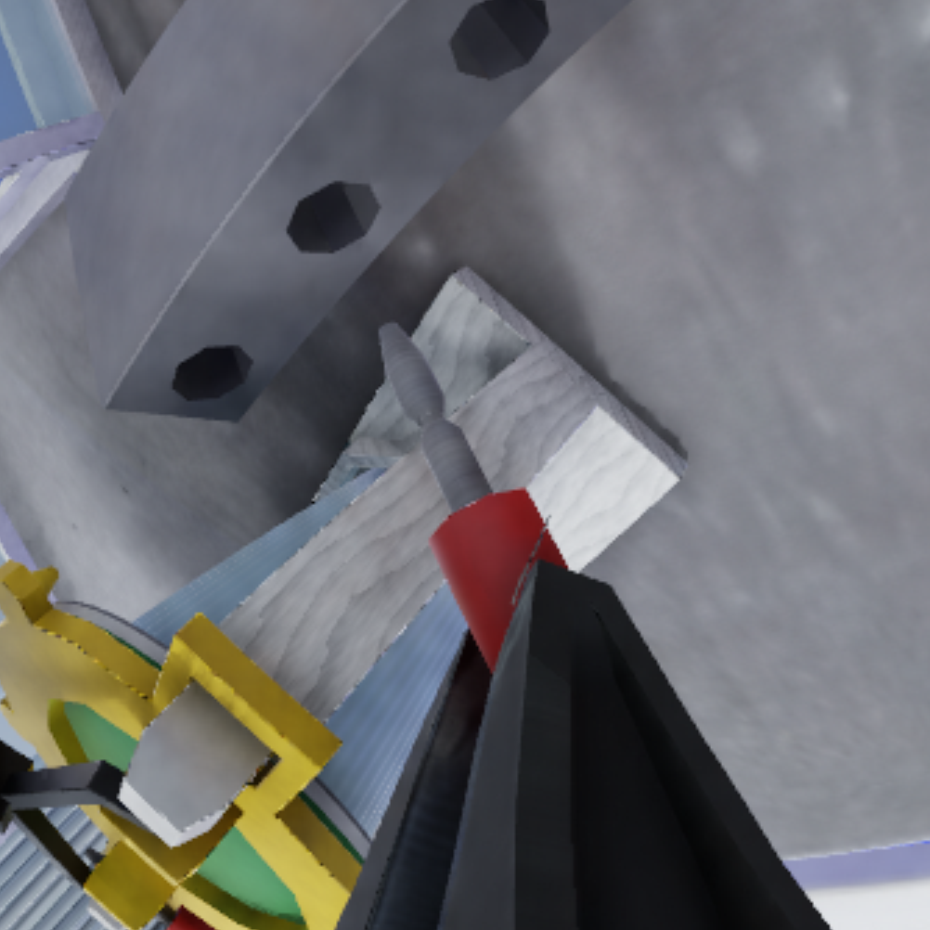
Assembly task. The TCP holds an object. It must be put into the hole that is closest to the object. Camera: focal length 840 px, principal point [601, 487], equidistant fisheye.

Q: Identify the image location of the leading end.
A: [387, 327]
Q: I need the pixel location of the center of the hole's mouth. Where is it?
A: [333, 218]
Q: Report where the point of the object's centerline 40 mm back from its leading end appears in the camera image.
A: [507, 571]
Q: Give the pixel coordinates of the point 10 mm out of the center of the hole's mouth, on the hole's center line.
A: [353, 261]
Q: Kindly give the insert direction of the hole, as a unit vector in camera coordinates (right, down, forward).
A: [-0.47, -0.83, 0.31]
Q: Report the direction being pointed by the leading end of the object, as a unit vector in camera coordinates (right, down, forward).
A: [-0.47, -0.83, 0.29]
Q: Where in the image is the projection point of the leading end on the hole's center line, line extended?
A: [388, 337]
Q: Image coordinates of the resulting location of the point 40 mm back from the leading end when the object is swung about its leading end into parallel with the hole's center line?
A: [507, 570]
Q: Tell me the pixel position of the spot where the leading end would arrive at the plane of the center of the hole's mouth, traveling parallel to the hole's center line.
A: [331, 207]
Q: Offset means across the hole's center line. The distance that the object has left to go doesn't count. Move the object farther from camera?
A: Yes
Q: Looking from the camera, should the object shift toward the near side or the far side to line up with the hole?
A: Far side
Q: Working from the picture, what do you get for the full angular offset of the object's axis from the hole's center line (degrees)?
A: 1.1°
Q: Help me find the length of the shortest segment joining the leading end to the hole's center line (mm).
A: 2.6 mm
